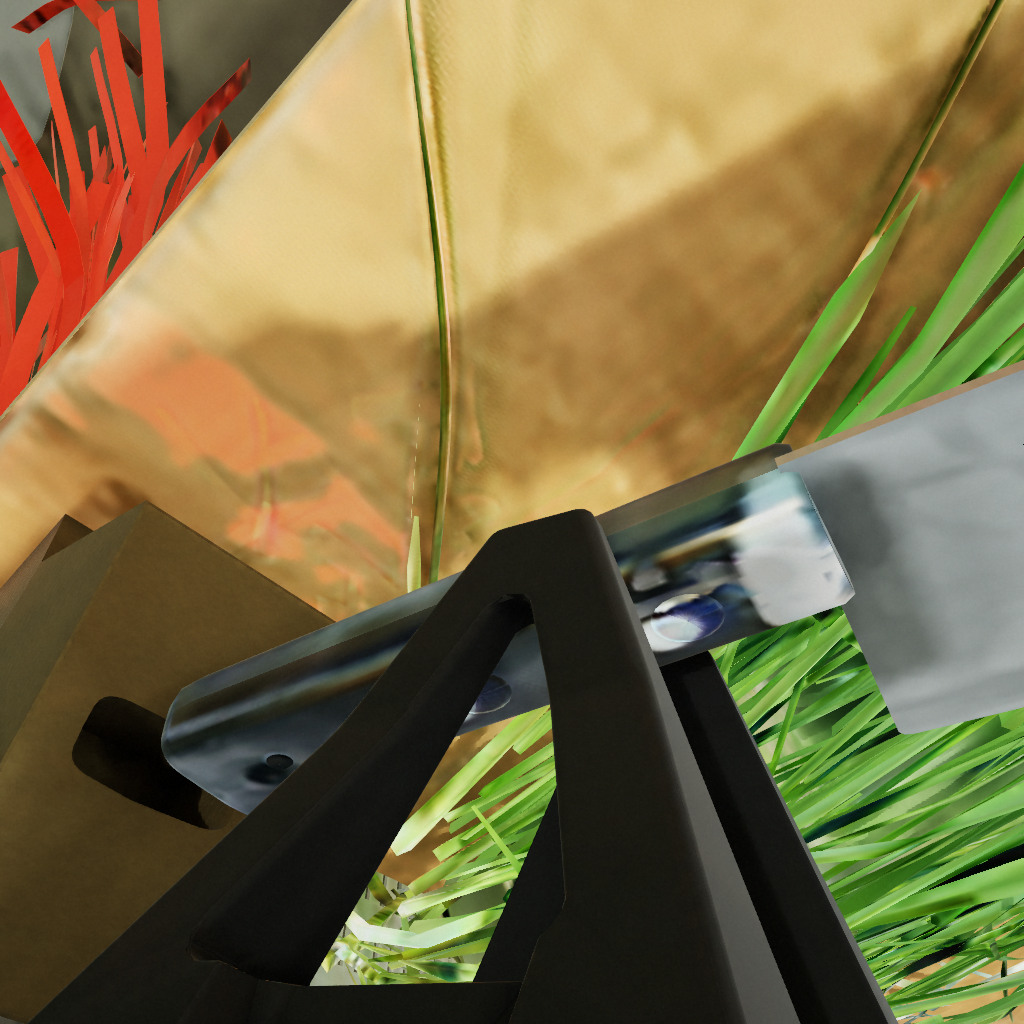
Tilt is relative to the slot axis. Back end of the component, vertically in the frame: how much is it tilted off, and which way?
4°, up
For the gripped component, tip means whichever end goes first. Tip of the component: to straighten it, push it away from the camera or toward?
Away
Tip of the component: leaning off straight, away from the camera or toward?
Toward
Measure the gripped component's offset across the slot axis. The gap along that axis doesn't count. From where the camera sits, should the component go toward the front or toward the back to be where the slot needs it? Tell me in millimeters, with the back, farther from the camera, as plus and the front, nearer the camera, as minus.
+5.4 mm
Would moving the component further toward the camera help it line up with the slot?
No
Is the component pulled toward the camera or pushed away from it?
pulled
